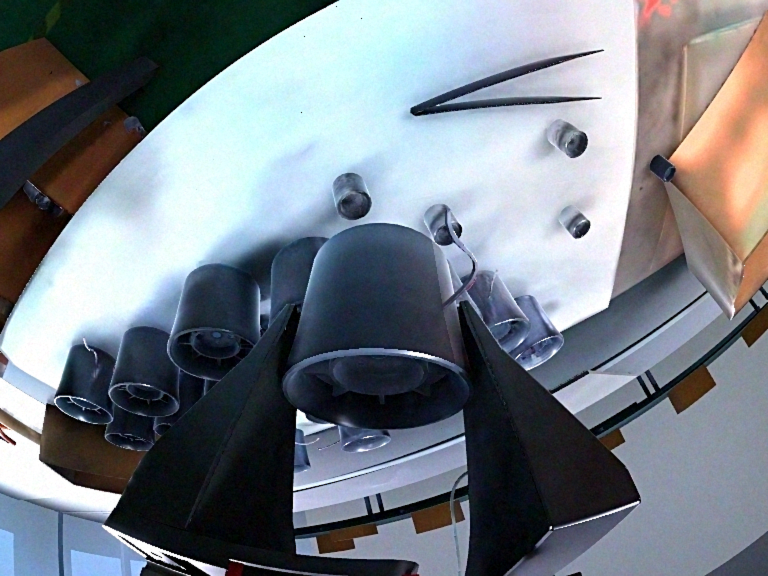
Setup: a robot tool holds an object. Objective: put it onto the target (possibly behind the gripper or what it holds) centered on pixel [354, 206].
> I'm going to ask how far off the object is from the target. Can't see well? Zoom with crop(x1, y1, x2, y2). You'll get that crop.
crop(230, 140, 520, 430)
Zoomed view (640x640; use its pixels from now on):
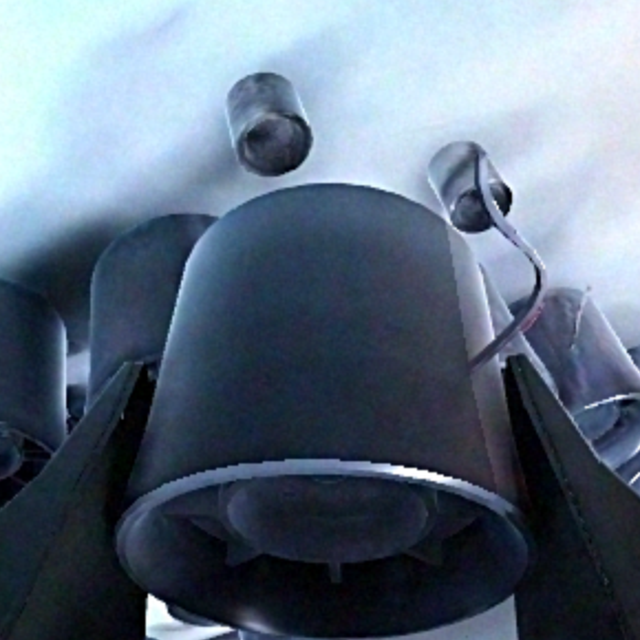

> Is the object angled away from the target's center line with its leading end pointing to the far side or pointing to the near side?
far side

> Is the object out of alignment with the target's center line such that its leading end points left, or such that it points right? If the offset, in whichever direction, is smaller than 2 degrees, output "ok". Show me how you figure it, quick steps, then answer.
Leading end at (332, 303)
50 mm back along its center line: (326, 574)
If it were straight, that would be at (415, 565)
The difference has a component of 88.0 px left
At about 7.5 px/mm, that's 88.0 / 7.5 = 11.7 mm
Its rear end leans asin(11.7 / 50) = 14° that way, so its leading end points right
Final answer: right

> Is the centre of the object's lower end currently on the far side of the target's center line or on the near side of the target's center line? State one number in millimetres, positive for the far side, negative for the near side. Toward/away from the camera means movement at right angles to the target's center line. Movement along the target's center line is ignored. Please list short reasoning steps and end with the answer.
Leading end at (332, 303), target at (274, 146)
Gap along the axis ≈ 49.9 mm
Pushed straight on, it lands at (282, 146)
Its miss has a component of 2.4 px to the far side
Scale that way ≈ 3.68 px/mm
Offset = 2.4 / 3.68 = 0.7 mm
Final answer: 0.7

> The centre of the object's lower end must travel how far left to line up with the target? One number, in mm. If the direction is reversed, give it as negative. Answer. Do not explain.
1.7

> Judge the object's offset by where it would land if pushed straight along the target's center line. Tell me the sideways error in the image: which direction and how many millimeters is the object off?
Right, 1.7 mm
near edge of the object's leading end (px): (298, 183)
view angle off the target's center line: 34 degrees
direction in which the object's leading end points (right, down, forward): [0.01, -0.74, 0.67]
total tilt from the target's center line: 14 degrees
